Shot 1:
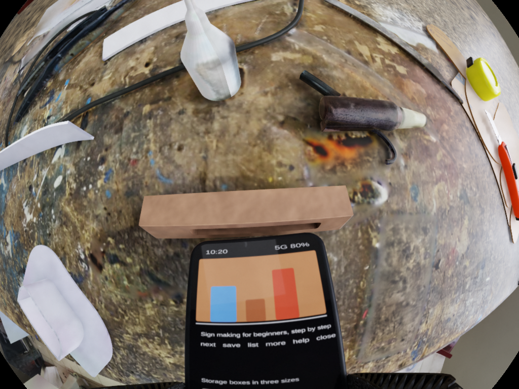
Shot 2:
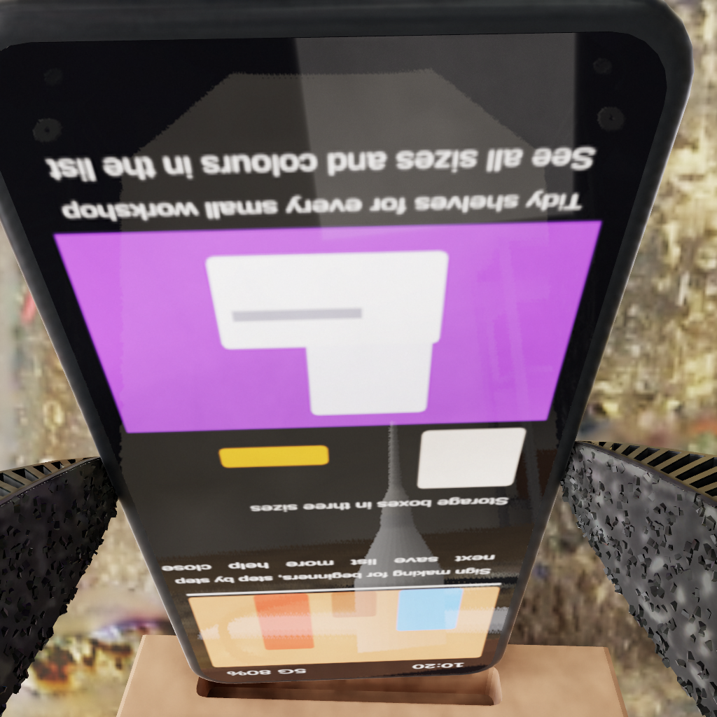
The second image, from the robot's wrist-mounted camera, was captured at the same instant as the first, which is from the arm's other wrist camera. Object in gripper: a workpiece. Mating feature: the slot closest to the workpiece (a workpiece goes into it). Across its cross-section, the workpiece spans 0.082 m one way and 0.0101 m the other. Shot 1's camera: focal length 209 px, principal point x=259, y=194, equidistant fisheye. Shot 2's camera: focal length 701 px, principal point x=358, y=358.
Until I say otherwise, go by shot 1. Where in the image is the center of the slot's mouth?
x=255, y=230

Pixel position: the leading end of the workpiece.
x=256, y=239

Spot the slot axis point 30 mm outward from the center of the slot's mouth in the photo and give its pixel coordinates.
x=257, y=277

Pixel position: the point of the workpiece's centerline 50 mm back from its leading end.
x=260, y=320

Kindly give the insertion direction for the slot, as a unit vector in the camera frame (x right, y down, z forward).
[-0.06, -0.87, 0.48]

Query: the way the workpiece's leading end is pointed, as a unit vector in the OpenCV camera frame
[-0.05, -0.77, 0.64]

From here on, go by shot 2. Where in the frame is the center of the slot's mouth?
x=348, y=681

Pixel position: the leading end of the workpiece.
x=347, y=663

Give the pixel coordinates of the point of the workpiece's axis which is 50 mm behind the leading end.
x=344, y=571

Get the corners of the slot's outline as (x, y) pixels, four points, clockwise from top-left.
x=203, y=657, x=497, y=666, x=503, y=706, x=194, y=697

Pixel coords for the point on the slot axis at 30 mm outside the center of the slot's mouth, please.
x=347, y=612

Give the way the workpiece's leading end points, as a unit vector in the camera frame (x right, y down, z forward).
[0.01, 0.72, 0.70]

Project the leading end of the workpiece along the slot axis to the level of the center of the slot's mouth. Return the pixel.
x=348, y=675

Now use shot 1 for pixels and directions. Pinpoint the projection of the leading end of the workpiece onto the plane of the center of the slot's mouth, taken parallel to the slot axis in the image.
x=255, y=230

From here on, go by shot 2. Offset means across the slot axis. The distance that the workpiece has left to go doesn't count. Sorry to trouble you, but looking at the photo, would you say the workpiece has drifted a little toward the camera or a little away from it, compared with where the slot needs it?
away

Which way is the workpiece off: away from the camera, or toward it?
away

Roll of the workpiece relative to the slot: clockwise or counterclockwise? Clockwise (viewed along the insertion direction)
counterclockwise

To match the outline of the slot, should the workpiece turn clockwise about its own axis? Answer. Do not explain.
yes

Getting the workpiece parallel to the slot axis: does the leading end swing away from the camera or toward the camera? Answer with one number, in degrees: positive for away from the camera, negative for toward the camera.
-11

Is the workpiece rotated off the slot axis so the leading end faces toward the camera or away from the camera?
away

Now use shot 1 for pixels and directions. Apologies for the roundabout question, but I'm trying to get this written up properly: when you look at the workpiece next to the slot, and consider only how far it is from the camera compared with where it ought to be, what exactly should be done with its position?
Move it closer to the camera

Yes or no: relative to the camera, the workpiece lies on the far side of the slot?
Yes

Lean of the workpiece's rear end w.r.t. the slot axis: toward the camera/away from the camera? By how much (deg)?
toward, 11°

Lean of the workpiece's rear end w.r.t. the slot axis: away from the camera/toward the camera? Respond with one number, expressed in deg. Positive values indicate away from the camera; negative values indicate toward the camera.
-11
